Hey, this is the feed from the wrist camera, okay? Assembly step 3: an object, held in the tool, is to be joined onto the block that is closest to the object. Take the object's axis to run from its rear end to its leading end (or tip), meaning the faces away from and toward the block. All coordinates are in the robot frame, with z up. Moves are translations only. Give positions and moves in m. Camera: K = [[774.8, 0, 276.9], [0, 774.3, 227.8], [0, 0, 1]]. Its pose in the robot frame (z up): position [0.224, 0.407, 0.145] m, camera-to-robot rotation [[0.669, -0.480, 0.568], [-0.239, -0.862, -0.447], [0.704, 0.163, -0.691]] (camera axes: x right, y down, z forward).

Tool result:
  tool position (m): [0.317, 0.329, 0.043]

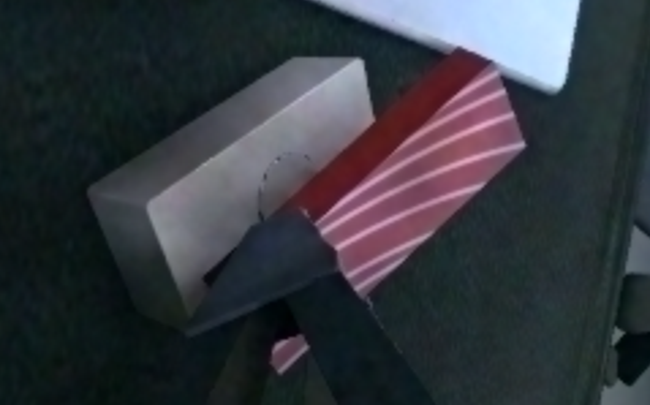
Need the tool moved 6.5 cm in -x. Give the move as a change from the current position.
[-0.065, 0.000, 0.000]

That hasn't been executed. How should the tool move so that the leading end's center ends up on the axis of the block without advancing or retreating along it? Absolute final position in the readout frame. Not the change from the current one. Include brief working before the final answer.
Now at [0.317, 0.329, 0.043]
Move by [-0.004, 0.000, 0.000]
x: 0.317 - 0.004 = 0.313
y: 0.329 + 0.000 = 0.329
z: 0.043 + 0.000 = 0.043
Final answer: [0.313, 0.329, 0.043]
